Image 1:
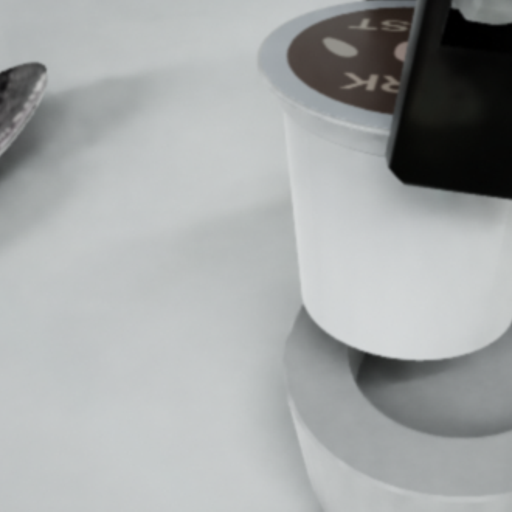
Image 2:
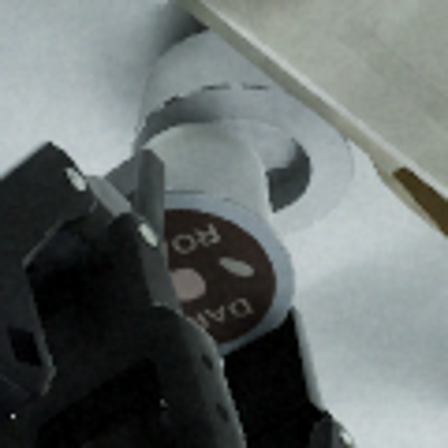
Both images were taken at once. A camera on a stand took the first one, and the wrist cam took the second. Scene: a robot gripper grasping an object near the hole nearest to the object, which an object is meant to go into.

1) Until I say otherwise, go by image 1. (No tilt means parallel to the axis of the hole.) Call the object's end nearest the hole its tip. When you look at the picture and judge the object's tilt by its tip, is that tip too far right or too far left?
The tip is too far left.
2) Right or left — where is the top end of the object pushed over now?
It is pushed over to the right.
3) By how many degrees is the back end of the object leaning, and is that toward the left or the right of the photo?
10°, toward the right.
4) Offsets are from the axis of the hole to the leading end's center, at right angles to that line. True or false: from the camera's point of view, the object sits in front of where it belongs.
False
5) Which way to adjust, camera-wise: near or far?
Near.
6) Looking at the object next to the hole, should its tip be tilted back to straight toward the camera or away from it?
Its tip should be tilted back away from the camera.
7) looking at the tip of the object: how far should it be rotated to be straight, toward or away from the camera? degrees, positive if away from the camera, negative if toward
+11°
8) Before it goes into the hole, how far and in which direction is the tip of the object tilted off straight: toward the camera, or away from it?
11° toward the camera
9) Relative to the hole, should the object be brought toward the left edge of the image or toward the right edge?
It should be brought toward the right edge.
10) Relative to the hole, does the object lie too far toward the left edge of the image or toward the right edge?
It lies too far toward the left edge.
